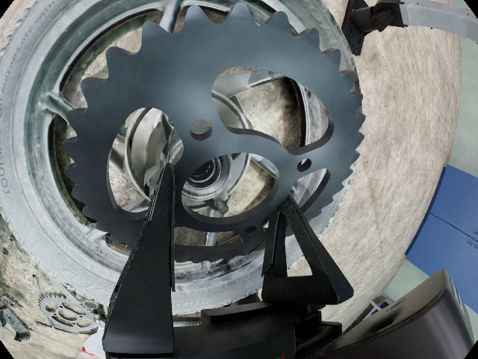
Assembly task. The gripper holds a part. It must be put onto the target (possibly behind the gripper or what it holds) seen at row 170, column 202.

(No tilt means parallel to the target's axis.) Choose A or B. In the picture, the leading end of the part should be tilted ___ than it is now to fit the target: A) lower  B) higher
A
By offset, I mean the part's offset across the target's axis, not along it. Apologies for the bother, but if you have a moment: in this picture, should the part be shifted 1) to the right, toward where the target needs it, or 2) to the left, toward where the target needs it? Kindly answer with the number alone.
2
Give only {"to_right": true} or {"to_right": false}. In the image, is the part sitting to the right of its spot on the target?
{"to_right": true}
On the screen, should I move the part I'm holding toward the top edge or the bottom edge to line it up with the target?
bottom
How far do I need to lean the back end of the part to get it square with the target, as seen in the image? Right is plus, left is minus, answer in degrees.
6°
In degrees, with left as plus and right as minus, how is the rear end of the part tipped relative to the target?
+6°
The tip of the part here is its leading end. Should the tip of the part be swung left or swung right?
It should be swung left.
